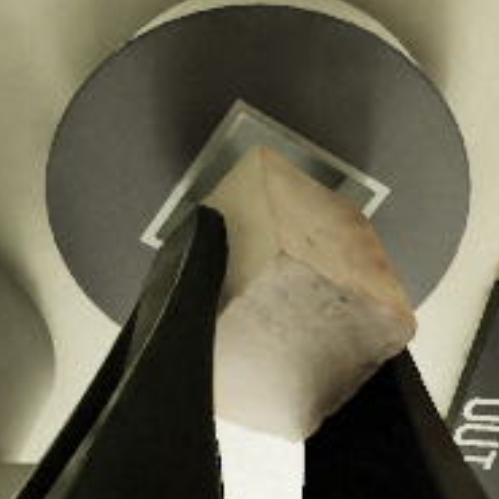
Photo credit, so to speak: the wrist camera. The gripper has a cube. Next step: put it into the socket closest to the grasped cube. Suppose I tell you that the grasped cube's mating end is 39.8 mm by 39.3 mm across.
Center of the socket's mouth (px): (265, 214)
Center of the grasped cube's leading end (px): (264, 231)
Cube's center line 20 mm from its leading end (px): (274, 286)
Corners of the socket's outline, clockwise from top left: (238, 110), (377, 192), (288, 303), (153, 237)
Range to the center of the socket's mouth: 14.7 cm
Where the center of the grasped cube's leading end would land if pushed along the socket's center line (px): (266, 214)
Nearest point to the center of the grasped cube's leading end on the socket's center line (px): (264, 231)
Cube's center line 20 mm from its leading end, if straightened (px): (260, 283)

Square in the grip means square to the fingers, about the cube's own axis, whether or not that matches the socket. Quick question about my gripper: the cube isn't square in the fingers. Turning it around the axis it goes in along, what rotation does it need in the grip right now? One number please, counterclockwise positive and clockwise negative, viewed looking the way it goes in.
6.1°

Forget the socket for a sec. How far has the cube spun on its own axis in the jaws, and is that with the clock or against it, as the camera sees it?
6.1 degrees with the clock

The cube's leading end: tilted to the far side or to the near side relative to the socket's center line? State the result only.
Near side

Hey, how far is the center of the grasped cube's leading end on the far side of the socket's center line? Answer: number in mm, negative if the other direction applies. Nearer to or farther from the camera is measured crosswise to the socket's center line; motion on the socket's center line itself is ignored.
-0.1

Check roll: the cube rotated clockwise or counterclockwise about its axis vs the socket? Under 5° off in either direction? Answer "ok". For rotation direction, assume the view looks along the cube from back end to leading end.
Clockwise

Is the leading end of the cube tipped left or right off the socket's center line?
Left
